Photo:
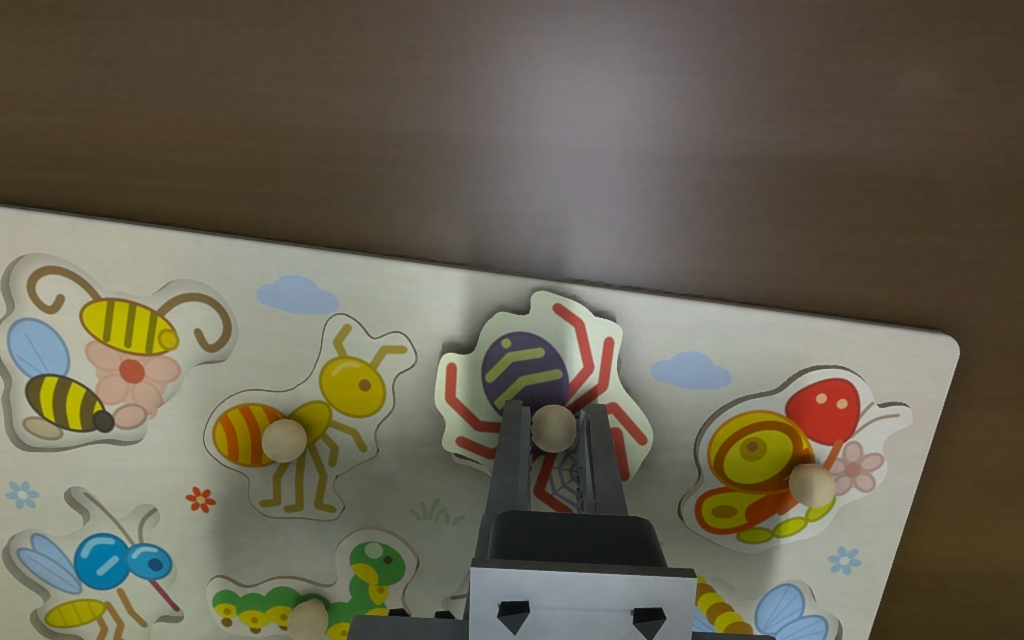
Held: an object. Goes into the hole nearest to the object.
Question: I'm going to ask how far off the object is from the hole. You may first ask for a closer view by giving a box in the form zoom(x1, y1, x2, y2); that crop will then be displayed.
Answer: zoom(270, 90, 820, 640)
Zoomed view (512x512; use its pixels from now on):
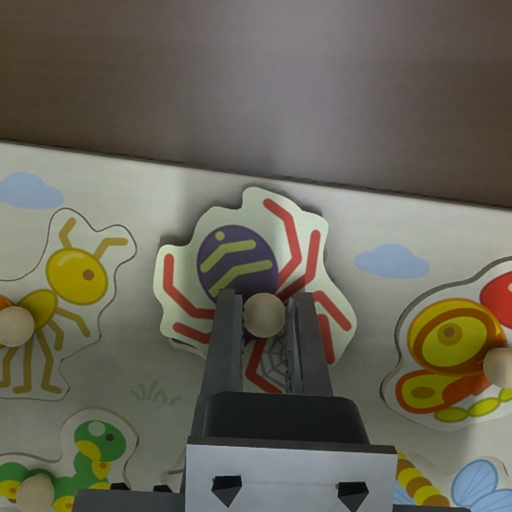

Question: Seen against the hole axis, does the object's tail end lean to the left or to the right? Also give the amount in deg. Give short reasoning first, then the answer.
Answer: Leading end at (257, 296)
10 mm back along its center line: (258, 301)
If it were straight, that would be at (257, 310)
The difference has a component of 1.0 px to the right
At about 3.49 px/mm, that's 1.0 / 3.49 = 0.3 mm
Its tail end leans asin(0.3 / 10) = 2° that way, so its leading end points to the left
Final answer: right, 2°

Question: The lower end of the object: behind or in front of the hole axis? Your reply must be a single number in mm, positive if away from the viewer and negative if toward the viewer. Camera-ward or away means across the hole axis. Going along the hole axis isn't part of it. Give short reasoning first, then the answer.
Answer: Leading end at (257, 296), hole at (258, 315)
Gap along the axis ≈ 12.2 mm
Pushed straight in, it lands at (256, 281)
Its miss has a component of 33.5 px toward the viewer
Scale that way ≈ 2.87 px/mm
Offset = 33.5 / 2.87 = 11.7 mm
Final answer: -11.7

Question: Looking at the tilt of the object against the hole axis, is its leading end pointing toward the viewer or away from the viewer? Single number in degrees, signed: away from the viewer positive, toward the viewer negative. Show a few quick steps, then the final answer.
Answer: If it were straight, the object would be seen about 23° from end-on
It's seen about 7° from end-on
Its tail end leans 23 - 7 = 16° toward the viewer, so its leading end points away from the viewer
Final answer: 16
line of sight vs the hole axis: 24°
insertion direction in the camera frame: [0.02, -0.26, 0.97]
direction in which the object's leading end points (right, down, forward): [0.01, 0.01, 1.00]
